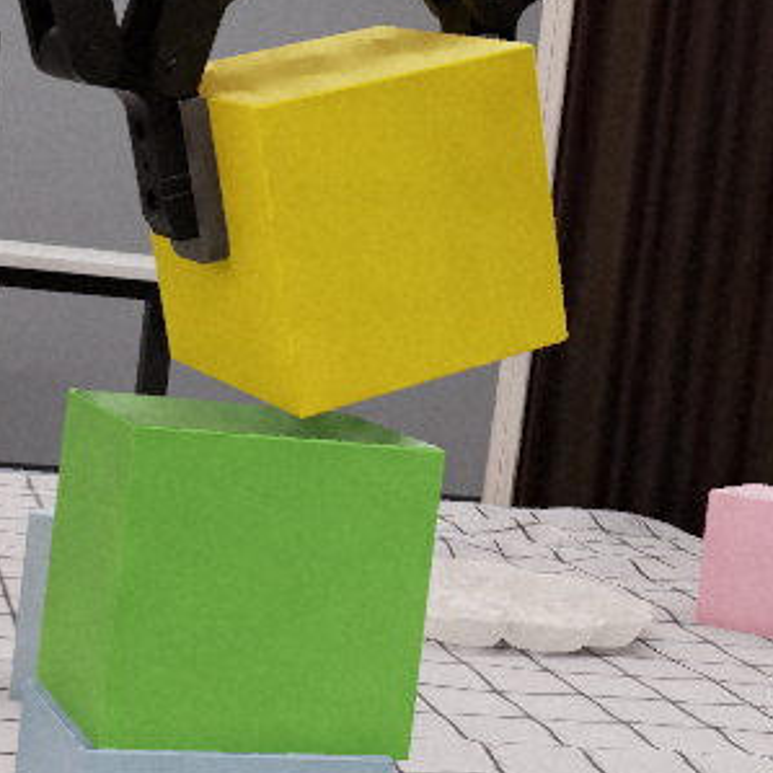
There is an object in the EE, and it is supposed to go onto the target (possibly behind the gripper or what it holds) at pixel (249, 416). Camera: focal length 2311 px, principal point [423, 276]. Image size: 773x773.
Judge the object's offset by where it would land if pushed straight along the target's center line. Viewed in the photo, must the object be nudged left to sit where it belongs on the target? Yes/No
Yes

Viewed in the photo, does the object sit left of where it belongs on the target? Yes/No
No

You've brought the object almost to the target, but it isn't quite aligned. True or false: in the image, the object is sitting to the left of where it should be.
False

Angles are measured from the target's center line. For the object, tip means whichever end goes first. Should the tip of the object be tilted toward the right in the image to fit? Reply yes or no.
no

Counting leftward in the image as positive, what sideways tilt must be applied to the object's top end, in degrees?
-14°

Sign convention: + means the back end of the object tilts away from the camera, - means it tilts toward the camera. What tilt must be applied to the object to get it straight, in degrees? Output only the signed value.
+13
